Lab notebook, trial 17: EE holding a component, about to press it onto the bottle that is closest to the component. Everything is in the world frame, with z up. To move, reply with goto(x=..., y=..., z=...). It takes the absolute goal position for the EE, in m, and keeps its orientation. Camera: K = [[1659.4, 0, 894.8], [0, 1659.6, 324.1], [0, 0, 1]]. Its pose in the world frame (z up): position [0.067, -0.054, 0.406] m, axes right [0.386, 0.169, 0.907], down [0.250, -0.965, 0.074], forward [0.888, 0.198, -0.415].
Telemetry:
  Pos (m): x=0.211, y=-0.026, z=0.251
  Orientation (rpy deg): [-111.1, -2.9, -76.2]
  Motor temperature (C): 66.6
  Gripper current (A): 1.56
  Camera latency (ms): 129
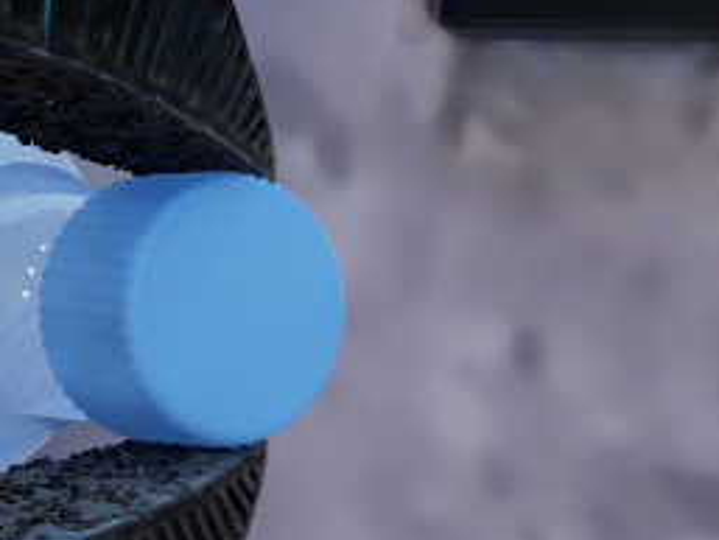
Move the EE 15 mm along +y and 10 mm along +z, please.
goto(x=0.211, y=-0.011, z=0.261)
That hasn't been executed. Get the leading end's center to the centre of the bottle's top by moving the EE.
goto(x=0.206, y=-0.028, z=0.246)
